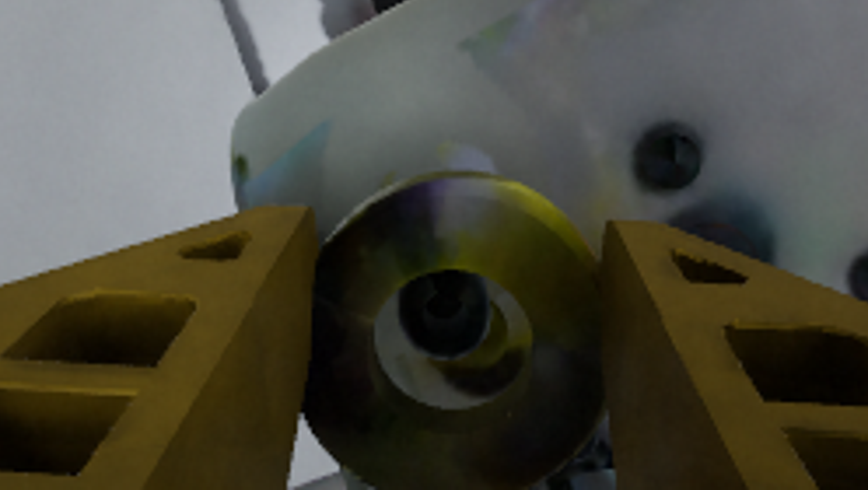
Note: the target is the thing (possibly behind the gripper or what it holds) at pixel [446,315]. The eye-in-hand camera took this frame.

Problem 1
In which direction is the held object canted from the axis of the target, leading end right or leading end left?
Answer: Right
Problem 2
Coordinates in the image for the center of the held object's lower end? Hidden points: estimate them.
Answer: [449, 328]
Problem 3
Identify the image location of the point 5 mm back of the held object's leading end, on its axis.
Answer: [448, 349]
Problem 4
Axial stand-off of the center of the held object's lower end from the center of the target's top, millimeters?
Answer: 4 mm
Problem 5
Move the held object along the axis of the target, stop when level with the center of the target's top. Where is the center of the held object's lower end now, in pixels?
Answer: [447, 313]
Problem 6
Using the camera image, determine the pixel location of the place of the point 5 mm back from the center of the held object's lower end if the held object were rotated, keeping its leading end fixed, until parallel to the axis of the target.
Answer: [452, 347]
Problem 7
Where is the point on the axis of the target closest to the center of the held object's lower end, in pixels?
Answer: [448, 330]
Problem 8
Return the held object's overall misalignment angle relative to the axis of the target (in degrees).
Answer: 6°
